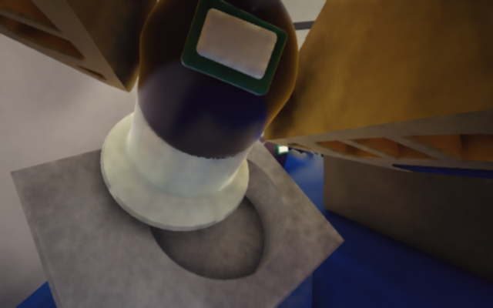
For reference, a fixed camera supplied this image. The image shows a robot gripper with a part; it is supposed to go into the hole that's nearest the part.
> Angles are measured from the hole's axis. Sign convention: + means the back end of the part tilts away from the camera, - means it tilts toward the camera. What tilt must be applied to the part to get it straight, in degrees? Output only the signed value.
+4
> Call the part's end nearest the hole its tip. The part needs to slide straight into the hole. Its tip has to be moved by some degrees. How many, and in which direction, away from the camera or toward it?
4 degrees, toward the camera.
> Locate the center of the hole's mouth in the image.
(221, 203)
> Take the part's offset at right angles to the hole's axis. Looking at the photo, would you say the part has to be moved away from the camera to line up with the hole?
No
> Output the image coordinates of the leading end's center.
(181, 162)
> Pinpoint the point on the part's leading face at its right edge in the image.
(245, 189)
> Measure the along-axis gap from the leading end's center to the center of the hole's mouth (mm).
4.4
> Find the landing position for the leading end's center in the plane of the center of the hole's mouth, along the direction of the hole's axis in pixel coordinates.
(179, 169)
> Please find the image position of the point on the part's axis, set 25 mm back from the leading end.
(201, 114)
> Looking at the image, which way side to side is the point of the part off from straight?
Left
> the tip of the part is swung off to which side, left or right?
left
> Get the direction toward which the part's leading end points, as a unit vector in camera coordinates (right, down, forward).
[-0.39, 0.55, 0.74]
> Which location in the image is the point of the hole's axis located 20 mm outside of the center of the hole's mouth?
(240, 169)
